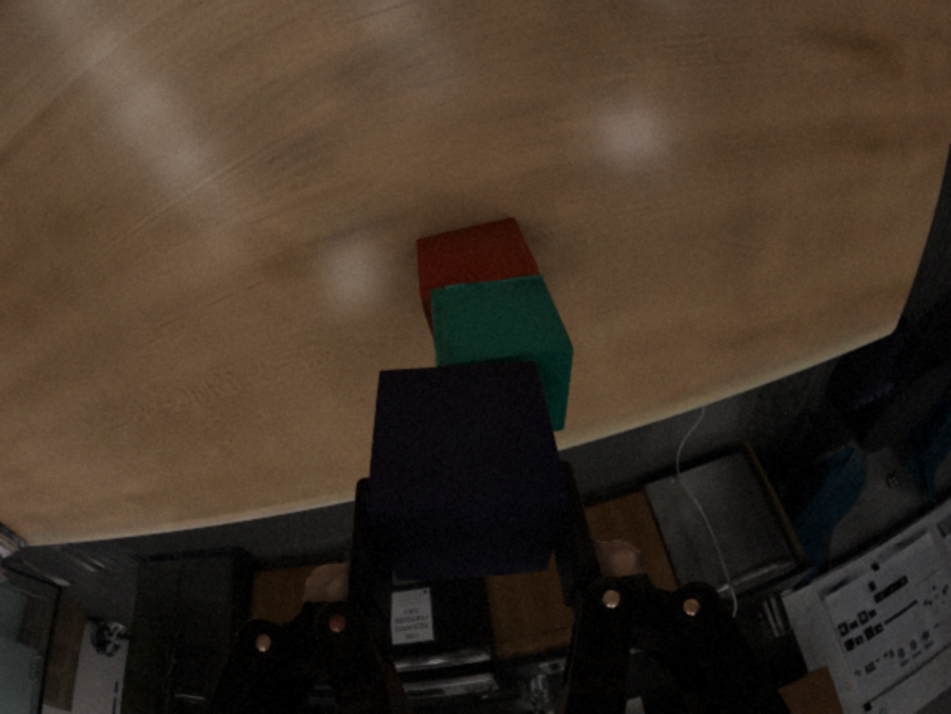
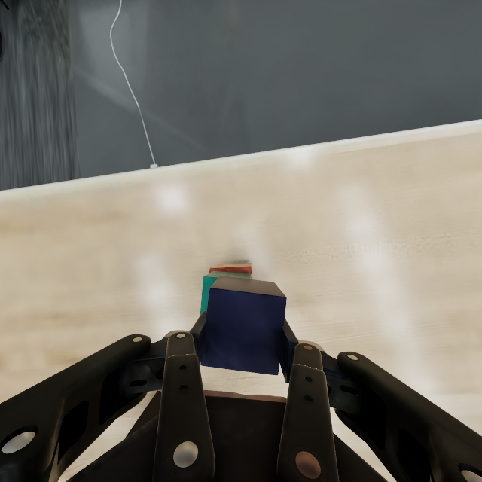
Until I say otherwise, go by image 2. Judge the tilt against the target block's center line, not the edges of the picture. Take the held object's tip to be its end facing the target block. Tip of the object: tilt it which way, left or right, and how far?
3° to the right

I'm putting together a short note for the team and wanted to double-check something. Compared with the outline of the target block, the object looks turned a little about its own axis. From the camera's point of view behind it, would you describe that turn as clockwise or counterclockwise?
Clockwise

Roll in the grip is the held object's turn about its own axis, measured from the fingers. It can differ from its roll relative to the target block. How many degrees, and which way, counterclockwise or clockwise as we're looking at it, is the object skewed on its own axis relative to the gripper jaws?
2 degrees clockwise

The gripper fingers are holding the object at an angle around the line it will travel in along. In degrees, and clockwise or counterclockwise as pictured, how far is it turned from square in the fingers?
2 degrees, clockwise

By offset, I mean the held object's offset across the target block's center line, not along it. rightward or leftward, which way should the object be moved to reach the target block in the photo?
leftward

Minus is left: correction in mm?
-17 mm
